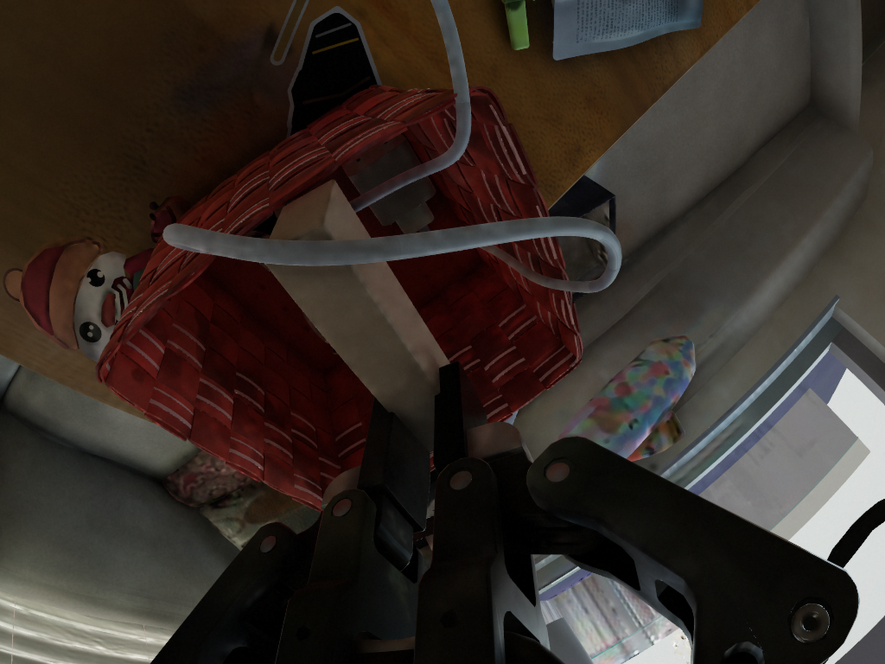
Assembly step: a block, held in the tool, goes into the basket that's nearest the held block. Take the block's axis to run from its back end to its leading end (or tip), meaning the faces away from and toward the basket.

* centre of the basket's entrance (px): [383, 358]
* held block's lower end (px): [382, 304]
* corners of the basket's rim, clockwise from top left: [103, 359], [471, 79], [579, 353], [342, 506]
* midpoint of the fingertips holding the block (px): [433, 403]
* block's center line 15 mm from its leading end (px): [383, 339]
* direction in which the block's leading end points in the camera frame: [-0.12, -0.63, 0.76]
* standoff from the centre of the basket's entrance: 8.3 mm
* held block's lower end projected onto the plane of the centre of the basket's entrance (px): [374, 288]
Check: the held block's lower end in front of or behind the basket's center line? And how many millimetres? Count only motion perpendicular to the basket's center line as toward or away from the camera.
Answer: 26.8 mm in front
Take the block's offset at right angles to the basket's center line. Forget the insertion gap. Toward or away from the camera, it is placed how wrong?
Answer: Too much toward the camera
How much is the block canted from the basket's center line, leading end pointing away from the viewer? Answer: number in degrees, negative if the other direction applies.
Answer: +4
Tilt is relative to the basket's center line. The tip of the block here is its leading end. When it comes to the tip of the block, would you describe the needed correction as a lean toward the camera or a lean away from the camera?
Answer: Toward
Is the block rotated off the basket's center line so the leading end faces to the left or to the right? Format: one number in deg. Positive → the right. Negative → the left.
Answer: +14
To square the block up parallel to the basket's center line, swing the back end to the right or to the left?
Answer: right
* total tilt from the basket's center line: 15 degrees
